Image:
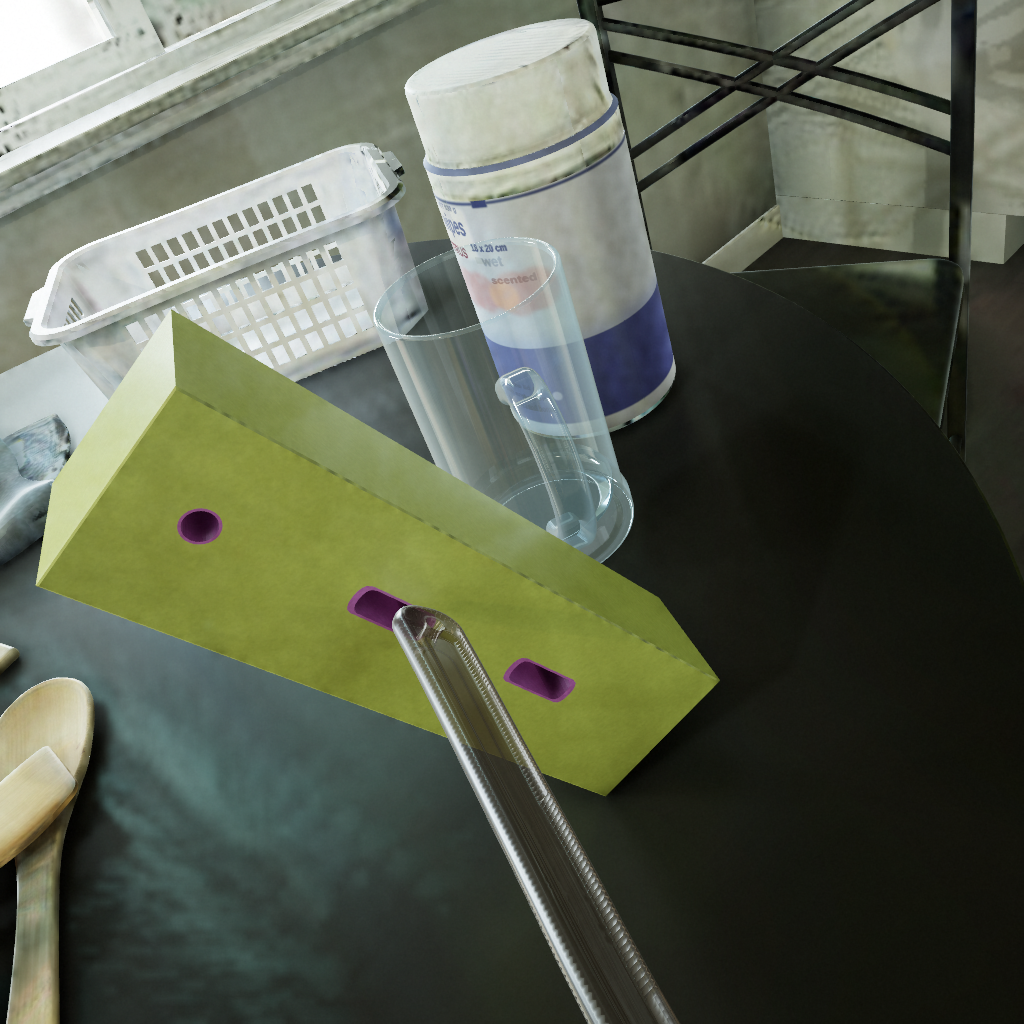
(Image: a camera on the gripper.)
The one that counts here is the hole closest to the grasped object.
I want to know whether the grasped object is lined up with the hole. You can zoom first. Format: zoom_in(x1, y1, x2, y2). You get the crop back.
zoom_in(220, 480, 570, 830)
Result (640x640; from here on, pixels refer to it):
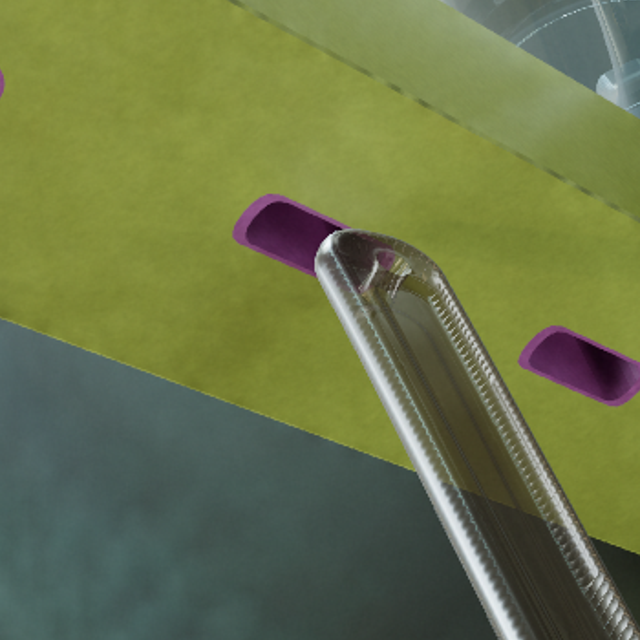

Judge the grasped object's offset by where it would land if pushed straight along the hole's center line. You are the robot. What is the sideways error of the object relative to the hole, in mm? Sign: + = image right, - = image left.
+8 mm

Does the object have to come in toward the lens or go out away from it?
out

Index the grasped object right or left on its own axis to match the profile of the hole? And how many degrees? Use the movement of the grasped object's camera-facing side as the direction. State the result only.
right, 12 degrees

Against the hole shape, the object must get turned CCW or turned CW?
CW

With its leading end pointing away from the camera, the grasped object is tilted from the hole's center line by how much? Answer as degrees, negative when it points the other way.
+1

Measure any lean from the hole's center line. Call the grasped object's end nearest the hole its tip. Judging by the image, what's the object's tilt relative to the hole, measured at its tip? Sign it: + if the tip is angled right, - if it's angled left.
-4°

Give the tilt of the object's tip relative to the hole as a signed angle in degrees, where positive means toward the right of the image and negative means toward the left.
-4°
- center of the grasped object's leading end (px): (363, 242)
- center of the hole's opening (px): (316, 245)
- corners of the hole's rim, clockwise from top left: (272, 195), (392, 251), (357, 291), (237, 238)
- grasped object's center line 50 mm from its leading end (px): (469, 444)
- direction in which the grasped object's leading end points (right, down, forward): [-0.38, -0.49, 0.78]
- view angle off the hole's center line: 41 degrees
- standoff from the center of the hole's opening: 5 mm
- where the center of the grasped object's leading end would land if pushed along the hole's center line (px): (357, 226)
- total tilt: 4 degrees
